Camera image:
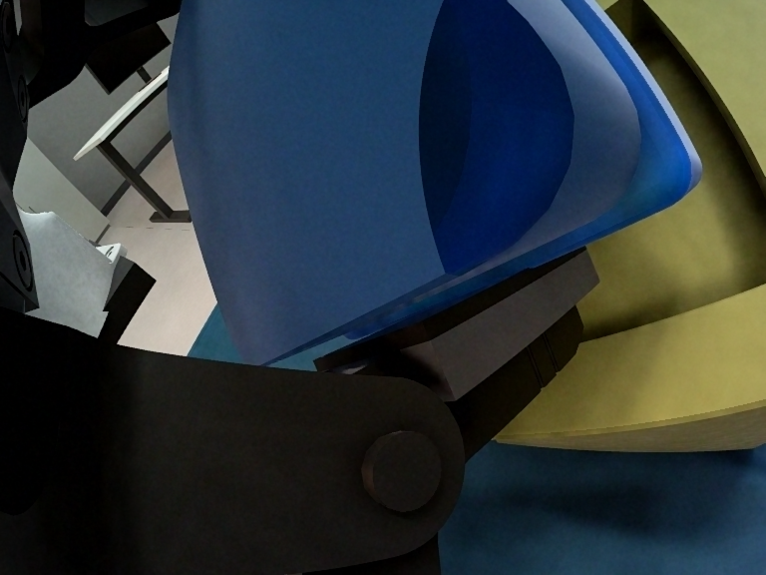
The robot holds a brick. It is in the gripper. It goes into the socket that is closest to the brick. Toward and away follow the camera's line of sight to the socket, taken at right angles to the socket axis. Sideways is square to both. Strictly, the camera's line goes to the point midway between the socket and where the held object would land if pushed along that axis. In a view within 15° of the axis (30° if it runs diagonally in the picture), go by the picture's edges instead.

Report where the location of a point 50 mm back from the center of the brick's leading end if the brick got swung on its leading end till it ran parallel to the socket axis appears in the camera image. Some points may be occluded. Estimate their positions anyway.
(238, 2)
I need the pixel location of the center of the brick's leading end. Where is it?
(484, 109)
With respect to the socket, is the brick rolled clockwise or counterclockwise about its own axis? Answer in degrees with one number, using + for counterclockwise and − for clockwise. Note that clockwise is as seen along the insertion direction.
0
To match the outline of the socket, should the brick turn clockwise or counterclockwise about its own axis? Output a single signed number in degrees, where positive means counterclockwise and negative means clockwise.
0
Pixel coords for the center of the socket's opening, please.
(574, 168)
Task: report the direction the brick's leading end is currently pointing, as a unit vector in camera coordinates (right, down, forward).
[0.76, -0.27, 0.59]
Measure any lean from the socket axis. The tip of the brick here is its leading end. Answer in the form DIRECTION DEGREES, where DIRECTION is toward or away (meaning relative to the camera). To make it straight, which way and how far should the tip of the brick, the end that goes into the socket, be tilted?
toward 22
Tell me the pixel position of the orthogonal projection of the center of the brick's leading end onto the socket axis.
(529, 136)
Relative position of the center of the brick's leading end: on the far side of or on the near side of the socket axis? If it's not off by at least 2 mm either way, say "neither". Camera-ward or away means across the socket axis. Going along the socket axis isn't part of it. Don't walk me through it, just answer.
Far side
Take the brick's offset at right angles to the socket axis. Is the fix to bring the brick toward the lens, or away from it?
Toward the lens, 15.5 mm.
